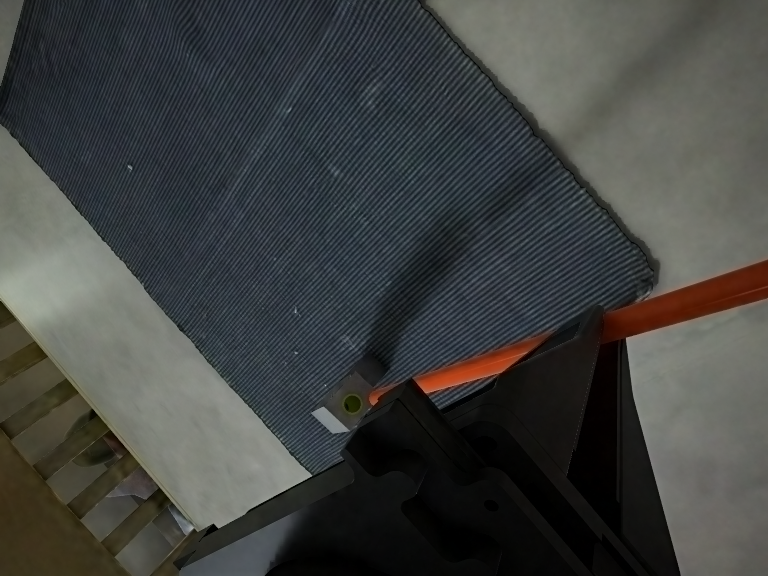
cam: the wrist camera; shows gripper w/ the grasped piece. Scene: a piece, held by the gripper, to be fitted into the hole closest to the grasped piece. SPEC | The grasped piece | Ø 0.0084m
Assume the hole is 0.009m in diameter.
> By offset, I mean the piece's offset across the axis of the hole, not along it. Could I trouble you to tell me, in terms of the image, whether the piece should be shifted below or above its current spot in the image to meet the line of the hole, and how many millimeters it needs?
Below, 2.3 mm
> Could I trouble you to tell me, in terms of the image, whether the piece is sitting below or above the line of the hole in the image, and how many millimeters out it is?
Above, 2.3 mm
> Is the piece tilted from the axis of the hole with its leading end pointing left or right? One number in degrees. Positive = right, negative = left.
-13.5
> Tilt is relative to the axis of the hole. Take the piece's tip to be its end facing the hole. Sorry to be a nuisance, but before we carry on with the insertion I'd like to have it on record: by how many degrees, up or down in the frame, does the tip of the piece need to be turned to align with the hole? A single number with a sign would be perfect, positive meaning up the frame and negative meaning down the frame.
+3.6°
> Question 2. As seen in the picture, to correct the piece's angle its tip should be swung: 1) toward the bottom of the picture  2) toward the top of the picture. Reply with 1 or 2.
2
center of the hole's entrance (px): (352, 404)
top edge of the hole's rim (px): (352, 395)
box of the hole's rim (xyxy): [344, 395, 360, 412]
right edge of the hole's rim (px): (360, 404)
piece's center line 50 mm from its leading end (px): (424, 384)
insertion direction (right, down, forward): [-0.23, 0.26, 0.94]
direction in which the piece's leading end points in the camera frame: [-0.45, 0.29, 0.84]
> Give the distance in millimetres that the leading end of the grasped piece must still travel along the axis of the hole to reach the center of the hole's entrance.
Unclear from nearly end-on: probably 0 to 14 mm. A side view would settle it.
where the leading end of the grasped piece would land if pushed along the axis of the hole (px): (372, 400)
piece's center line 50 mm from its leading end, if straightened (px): (400, 390)
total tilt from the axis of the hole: 14.0 deg
